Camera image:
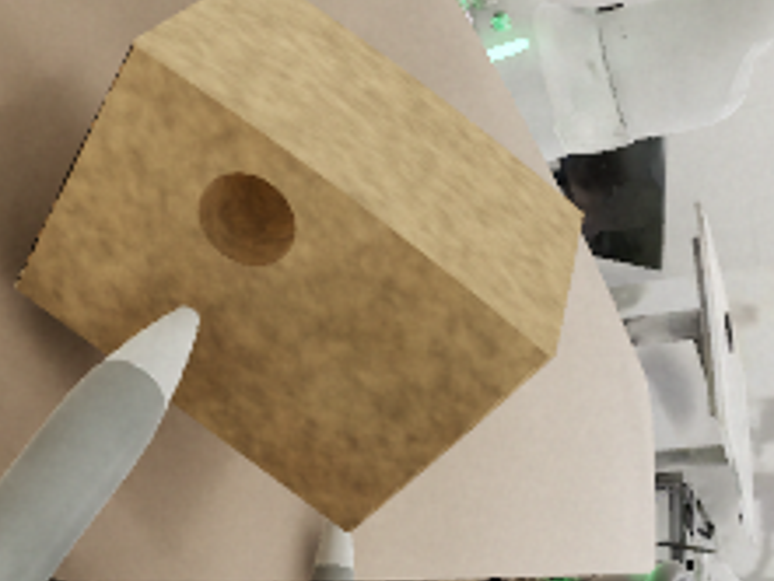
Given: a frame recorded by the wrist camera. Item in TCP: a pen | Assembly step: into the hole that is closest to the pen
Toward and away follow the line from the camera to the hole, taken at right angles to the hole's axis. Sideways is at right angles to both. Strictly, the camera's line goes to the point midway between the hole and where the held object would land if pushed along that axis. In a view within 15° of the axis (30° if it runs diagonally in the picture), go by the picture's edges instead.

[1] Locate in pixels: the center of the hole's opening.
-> (246, 220)
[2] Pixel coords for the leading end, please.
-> (188, 316)
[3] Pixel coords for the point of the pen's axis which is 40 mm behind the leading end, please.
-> (17, 536)
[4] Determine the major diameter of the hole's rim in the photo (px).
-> 105 px
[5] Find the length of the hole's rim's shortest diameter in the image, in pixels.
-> 85 px
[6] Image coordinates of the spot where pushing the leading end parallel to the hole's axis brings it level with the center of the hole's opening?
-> (230, 264)
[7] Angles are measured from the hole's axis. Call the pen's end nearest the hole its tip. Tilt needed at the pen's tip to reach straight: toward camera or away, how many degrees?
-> Away, 5°
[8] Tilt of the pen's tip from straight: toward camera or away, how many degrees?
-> Toward, 5°
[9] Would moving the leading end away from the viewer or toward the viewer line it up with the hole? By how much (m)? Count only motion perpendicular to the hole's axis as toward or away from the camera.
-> Toward, 0.0075 m
